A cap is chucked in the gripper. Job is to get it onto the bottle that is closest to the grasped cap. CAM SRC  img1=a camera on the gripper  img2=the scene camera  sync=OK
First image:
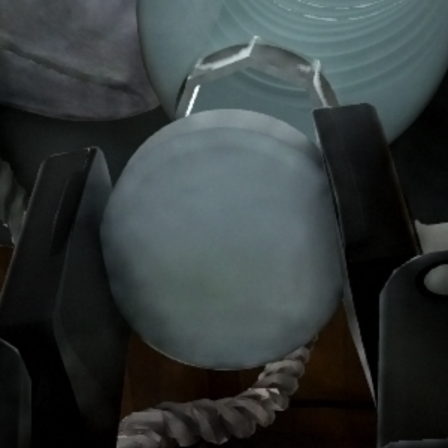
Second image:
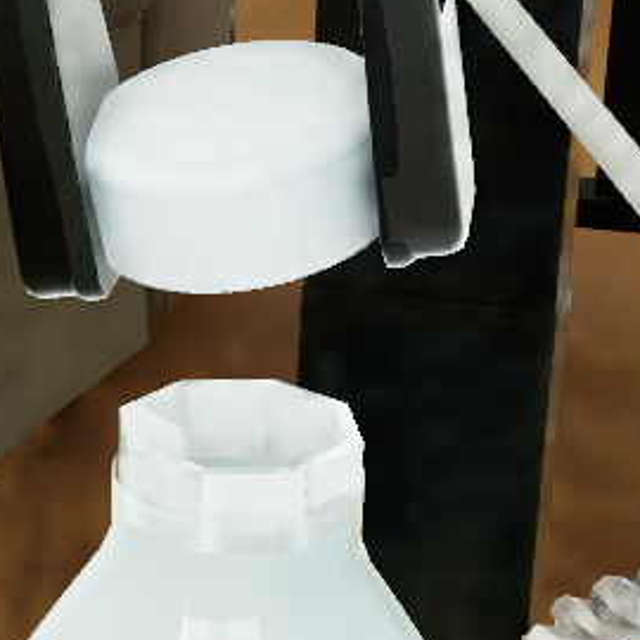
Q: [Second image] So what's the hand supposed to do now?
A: Swing the cap's back end 10.8° to the right and 10.1° away from the viewer, pivoting on its leading end. Shift the cap 1.6 mm toward the viewer. Then push it straight on.
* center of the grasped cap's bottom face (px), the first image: [229, 223]
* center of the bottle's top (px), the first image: [253, 138]
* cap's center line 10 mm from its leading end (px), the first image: [226, 250]
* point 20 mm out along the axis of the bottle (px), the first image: [229, 207]
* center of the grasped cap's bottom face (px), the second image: [248, 214]
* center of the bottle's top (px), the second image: [238, 423]
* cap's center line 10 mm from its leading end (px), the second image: [231, 121]
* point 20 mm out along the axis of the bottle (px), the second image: [244, 231]
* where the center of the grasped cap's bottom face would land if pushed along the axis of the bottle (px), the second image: [242, 417]
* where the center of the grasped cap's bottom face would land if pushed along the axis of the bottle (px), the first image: [254, 148]
